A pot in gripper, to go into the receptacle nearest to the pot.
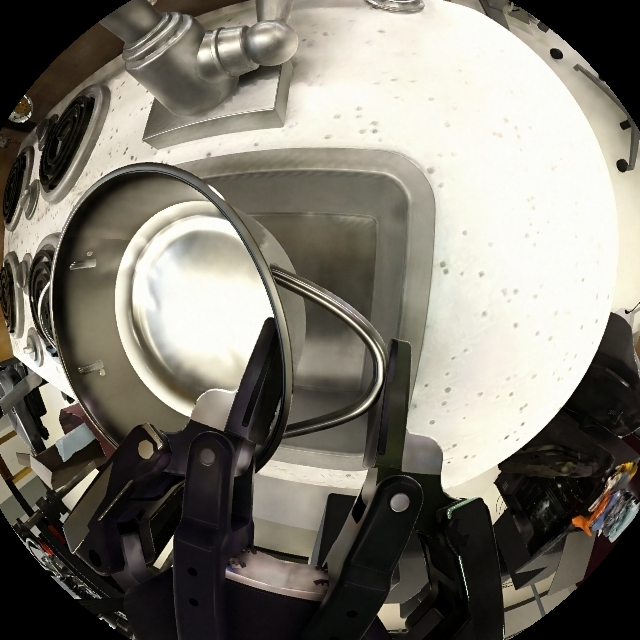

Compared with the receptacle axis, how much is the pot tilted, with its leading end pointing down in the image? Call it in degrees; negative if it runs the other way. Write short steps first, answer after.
Leading end at (203,314)
50 mm back along its center line: (139,342)
If it were straight, that would be at (138,338)
The difference has a component of 3.5 px down in the image
At about 2.56 px/mm, that's 3.5 / 2.56 = 1.4 mm
Its tail end leans asin(1.4 / 50) = 2° that way, so its leading end points up in the image
So: -2
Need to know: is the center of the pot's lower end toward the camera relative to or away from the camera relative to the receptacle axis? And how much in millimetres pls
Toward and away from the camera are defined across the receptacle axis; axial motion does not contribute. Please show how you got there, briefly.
Leading end at (203,314), receptacle at (194,314)
Gap along the axis ≈ 3.9 mm
Pushed straight in, it lands at (206,313)
Its miss has a component of 12.4 px toward the camera
Scale that way ≈ 1.38 px/mm
Offset = 12.4 / 1.38 = 9.0 mm
So: Toward, 9.0 mm
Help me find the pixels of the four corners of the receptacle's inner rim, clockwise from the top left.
(93,205), (410,177), (374,457), (105,391)
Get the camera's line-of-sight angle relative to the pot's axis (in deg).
35°
